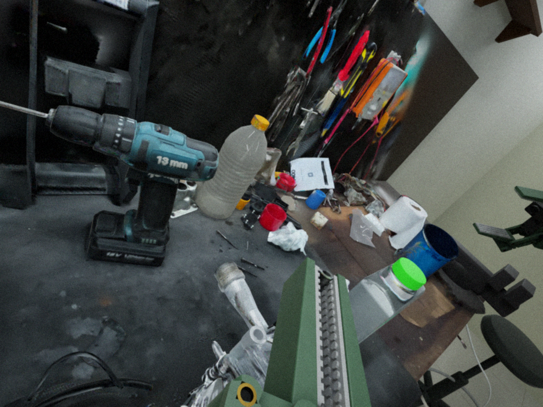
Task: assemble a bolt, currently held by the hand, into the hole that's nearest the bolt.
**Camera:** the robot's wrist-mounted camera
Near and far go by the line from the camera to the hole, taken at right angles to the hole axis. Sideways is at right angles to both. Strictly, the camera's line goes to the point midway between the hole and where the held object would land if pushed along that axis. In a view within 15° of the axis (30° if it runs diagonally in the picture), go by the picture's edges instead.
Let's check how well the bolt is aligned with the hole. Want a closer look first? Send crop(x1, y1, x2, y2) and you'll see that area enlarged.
crop(220, 290, 320, 390)
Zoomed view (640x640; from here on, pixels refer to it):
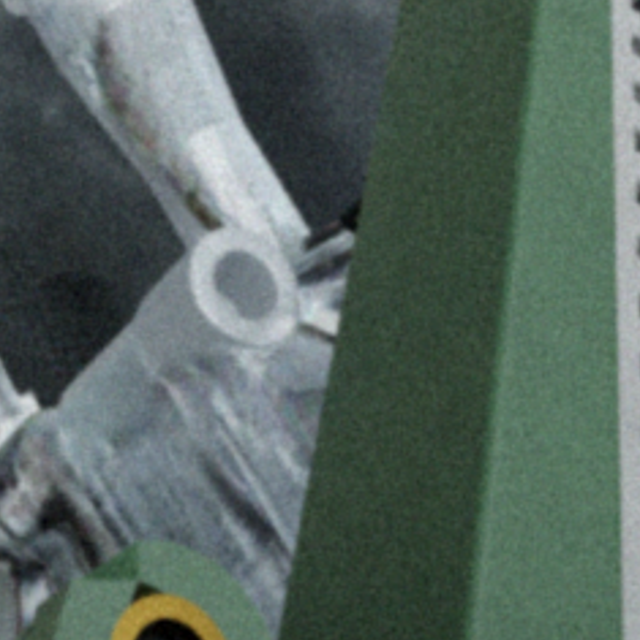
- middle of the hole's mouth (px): x=246, y=283
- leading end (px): x=363, y=231
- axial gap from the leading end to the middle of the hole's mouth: 12.3 mm
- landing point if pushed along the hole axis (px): x=297, y=299

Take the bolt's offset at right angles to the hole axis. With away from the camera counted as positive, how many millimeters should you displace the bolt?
-3.2 mm

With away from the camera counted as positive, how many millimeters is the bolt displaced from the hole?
3.2 mm
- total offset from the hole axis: 5.3 mm
